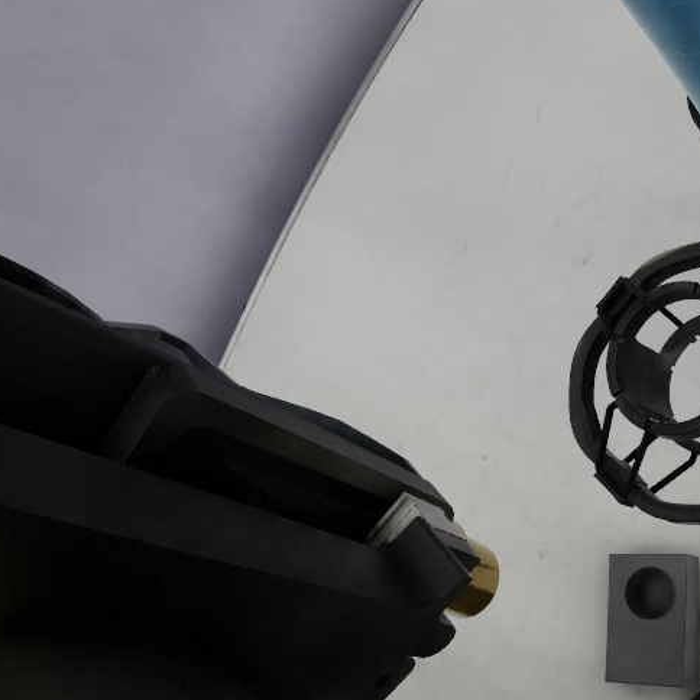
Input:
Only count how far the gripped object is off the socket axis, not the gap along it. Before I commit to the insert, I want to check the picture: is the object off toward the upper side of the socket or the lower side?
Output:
It's off toward the upper side in the picture.
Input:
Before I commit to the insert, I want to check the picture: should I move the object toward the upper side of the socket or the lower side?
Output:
Move it toward the lower side in the picture.
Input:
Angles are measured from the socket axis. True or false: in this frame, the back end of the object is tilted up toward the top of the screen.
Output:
True
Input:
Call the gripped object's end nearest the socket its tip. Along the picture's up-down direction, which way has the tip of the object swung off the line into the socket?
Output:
Downward
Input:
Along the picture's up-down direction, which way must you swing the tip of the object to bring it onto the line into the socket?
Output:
Upward
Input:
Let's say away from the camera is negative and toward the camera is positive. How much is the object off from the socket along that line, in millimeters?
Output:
-1.4 mm
